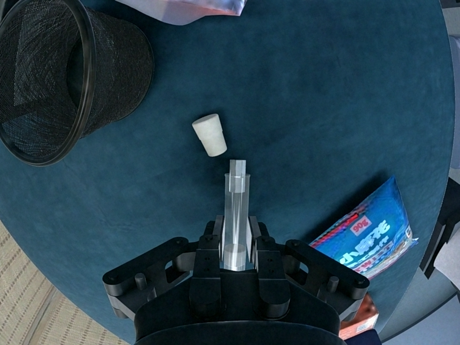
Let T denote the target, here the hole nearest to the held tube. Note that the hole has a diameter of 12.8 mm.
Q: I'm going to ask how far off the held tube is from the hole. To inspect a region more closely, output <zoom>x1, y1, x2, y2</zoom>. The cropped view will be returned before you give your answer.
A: <zoom>180, 110, 290, 220</zoom>
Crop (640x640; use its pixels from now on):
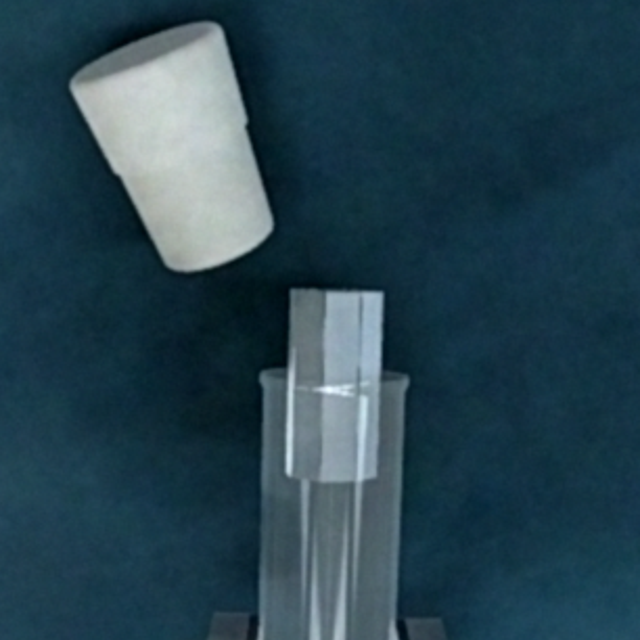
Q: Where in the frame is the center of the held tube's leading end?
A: (336, 290)
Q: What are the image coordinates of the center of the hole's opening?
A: (220, 245)
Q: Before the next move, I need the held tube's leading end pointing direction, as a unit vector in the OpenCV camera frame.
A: [0.02, -1.00, -0.09]
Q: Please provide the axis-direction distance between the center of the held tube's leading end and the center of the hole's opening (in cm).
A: 1.2 cm
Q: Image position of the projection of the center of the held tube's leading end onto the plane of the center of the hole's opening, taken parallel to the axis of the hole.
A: (307, 210)
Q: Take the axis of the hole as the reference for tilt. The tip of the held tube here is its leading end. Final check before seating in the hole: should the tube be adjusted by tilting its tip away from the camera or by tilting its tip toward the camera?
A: It should be adjusted by tilting its tip 20° toward the camera.
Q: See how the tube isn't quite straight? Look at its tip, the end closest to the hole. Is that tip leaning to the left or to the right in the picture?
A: Right
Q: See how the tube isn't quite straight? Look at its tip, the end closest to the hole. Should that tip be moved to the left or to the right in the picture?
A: Left
